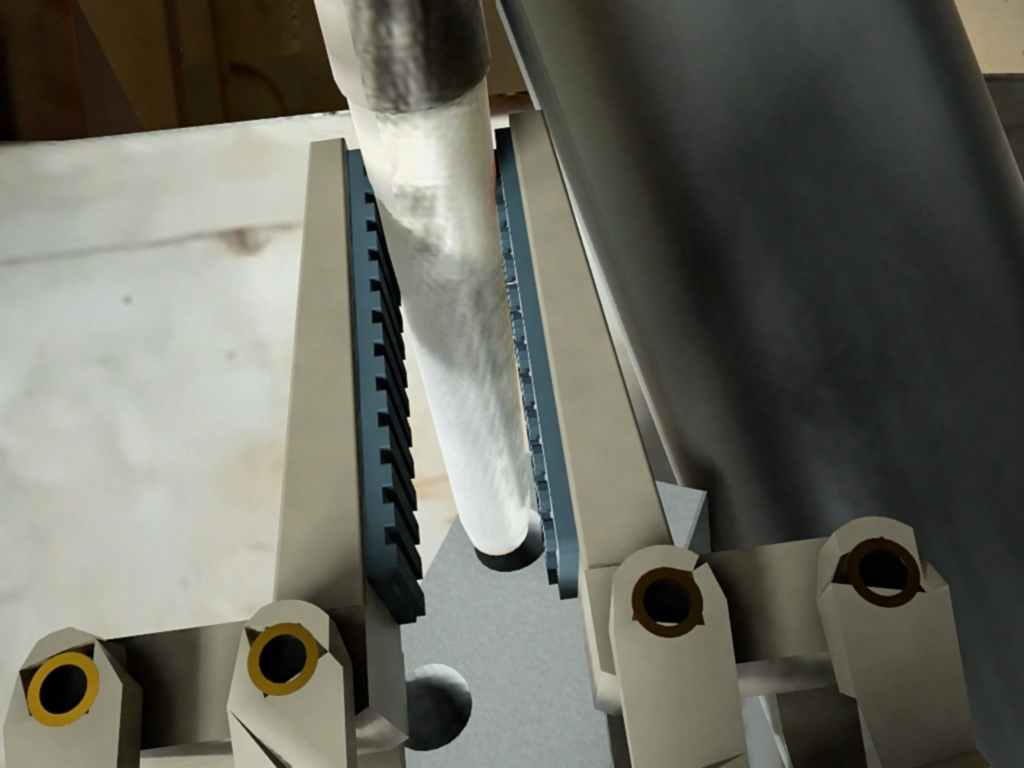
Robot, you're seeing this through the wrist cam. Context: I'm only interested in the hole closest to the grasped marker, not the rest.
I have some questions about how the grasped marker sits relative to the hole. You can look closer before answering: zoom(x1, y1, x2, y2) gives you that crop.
zoom(320, 270, 710, 660)
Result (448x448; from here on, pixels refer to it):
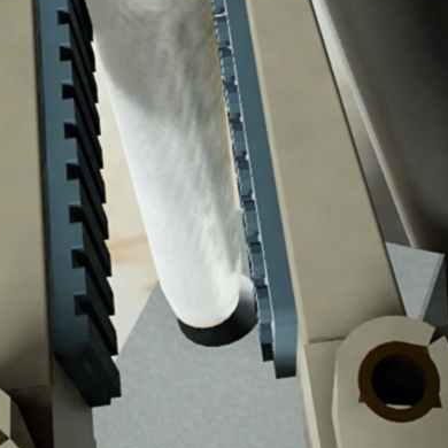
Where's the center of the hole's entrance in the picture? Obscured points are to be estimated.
(218, 307)
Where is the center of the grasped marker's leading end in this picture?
(204, 297)
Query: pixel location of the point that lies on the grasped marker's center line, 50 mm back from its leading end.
(175, 146)
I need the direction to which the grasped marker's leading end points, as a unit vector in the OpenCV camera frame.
[0.07, 0.57, 0.82]
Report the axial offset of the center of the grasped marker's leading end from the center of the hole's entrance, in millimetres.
18 mm
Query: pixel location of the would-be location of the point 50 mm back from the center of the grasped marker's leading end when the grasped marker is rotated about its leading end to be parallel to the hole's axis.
(137, 109)
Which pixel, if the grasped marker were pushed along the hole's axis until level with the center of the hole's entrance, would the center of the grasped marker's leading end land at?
(222, 347)
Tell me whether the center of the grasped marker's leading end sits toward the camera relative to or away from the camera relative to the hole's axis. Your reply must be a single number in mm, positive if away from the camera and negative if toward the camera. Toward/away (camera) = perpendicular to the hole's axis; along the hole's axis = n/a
-9
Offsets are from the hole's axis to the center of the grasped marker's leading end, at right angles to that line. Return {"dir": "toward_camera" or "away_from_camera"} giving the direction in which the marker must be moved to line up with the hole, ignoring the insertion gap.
{"dir": "away_from_camera"}
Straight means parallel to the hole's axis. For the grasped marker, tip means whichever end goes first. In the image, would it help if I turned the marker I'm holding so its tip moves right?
Yes
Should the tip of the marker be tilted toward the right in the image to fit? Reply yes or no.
yes
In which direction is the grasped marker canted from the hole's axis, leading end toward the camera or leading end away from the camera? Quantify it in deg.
away, 10.6°
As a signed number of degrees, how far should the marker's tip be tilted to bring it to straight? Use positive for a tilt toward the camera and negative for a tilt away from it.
+10.6°
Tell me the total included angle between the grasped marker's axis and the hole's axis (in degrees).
11.3°
